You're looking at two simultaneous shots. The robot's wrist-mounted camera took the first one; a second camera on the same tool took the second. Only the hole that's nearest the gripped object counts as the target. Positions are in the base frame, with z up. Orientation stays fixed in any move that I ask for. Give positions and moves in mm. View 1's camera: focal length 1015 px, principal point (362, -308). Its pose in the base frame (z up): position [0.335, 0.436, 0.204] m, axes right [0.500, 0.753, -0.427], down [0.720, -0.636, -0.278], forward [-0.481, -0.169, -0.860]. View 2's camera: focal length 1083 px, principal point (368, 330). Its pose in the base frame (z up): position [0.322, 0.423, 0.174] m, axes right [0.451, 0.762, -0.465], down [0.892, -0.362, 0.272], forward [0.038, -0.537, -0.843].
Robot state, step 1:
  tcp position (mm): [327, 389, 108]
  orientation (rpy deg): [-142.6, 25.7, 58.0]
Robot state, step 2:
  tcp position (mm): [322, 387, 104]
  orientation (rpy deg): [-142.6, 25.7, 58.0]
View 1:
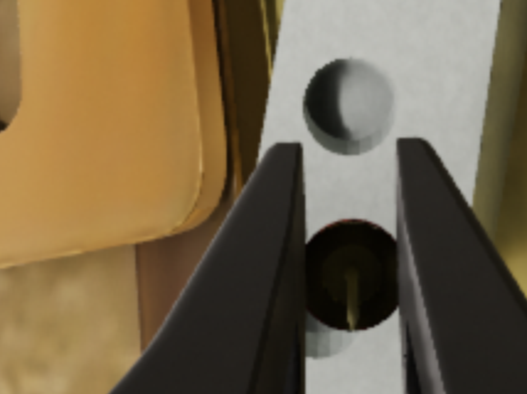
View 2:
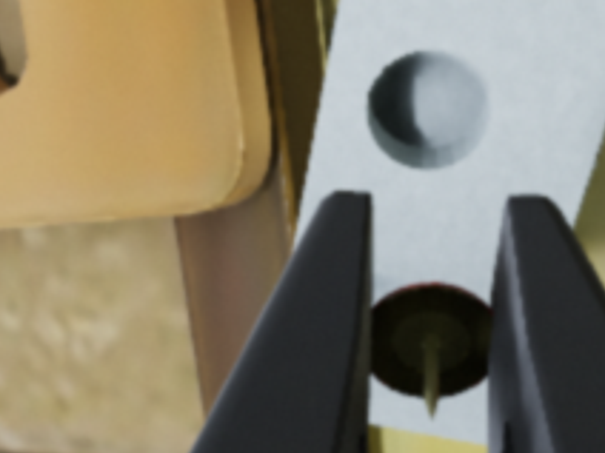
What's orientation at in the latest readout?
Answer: [-142.6, 25.7, 58.0]

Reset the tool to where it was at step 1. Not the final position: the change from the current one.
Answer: [5, 2, 4]

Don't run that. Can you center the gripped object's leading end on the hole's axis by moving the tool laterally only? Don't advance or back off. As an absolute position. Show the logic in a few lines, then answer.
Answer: Now at [322, 387, 104]
Move by [-5, 4, 1]
x: 322 - 5 = 317
y: 387 + 4 = 391
z: 104 + 1 = 105
Answer: [317, 391, 105]
